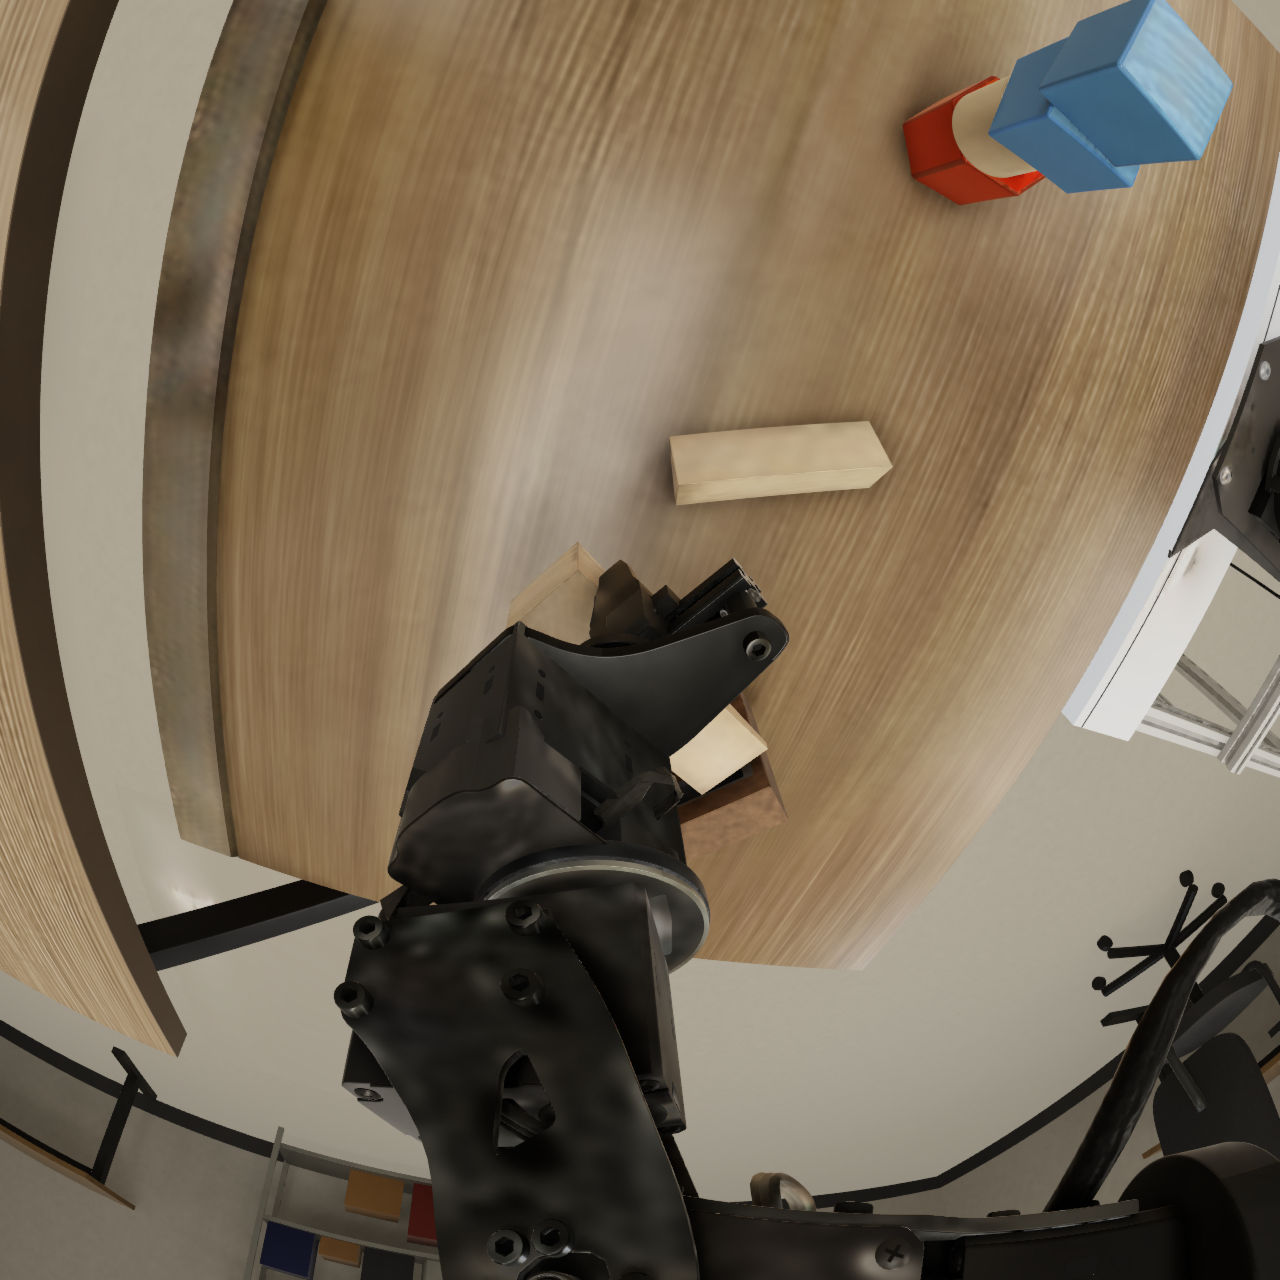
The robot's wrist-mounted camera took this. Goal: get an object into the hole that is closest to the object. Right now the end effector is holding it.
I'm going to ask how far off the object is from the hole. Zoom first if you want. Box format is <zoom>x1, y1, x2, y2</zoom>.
<zoom>560, 560, 950, 950</zoom>
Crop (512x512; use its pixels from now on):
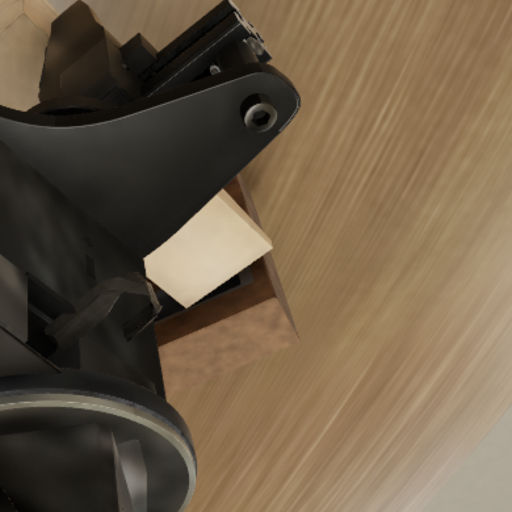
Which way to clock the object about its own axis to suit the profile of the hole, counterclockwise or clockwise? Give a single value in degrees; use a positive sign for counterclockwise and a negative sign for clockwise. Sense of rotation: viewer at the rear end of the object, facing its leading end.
1
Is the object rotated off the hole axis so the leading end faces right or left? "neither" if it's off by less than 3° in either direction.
Right
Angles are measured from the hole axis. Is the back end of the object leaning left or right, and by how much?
Left, 13°
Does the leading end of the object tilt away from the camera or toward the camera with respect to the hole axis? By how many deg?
Toward, 4°
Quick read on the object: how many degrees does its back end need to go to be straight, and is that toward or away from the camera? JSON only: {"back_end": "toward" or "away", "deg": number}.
{"back_end": "toward", "deg": 4}
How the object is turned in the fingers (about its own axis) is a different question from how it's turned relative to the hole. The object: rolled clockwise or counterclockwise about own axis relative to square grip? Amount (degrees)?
0°
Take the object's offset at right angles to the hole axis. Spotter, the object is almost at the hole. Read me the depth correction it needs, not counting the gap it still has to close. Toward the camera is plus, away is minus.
-12.0 mm
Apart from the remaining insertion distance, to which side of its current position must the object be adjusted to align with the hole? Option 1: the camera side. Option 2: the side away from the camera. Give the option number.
2
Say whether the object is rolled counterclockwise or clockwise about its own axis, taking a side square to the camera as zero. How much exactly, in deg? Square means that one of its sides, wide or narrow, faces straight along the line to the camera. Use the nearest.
Clockwise, 21°
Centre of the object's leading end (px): x=229, y=276
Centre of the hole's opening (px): x=181, y=295
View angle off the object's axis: 55°
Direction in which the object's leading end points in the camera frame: [0.66, 0.65, 0.37]
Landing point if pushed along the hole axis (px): x=239, y=293
